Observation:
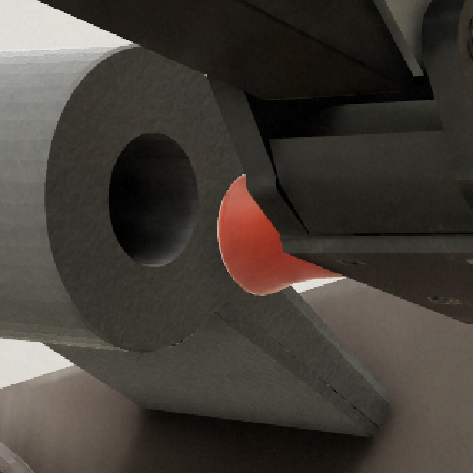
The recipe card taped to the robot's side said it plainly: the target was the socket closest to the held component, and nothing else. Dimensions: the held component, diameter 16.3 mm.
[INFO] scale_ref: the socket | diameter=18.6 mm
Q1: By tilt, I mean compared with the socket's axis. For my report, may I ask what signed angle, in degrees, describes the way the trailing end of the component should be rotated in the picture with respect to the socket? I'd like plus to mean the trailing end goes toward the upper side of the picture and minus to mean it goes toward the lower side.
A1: -4.8°

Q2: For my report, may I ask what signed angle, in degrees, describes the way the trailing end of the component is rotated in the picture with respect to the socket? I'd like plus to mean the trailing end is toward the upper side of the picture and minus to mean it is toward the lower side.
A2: +4.8°
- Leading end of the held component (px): (254, 233)
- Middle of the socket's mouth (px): (154, 200)
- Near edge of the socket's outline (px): (108, 198)
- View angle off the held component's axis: 51.5°
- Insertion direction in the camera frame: [-0.83, -0.10, 0.55]

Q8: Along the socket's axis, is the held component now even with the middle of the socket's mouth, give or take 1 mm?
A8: No
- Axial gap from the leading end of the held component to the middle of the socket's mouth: 1.82 cm
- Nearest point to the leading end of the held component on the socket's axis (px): (257, 203)
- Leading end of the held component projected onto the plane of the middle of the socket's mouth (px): (151, 229)
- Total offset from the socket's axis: 0.41 cm
